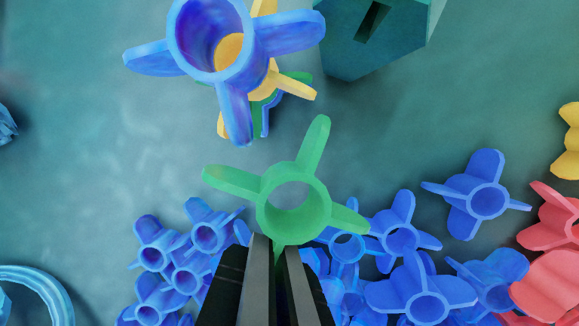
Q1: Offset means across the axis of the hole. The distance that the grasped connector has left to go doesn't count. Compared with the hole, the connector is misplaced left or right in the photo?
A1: Left

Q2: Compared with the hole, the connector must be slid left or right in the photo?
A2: Right

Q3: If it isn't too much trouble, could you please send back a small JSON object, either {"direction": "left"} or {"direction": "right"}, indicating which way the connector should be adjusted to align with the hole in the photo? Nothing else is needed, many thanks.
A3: {"direction": "right"}

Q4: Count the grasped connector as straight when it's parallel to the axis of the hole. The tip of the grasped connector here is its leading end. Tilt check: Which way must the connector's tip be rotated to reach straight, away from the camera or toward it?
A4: The tip must be rotated 5° toward the camera.

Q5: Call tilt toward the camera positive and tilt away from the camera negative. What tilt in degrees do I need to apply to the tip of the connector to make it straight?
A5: +5°

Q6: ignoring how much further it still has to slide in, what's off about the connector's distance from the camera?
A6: it's too close

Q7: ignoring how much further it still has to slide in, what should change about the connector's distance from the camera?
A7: make it farther
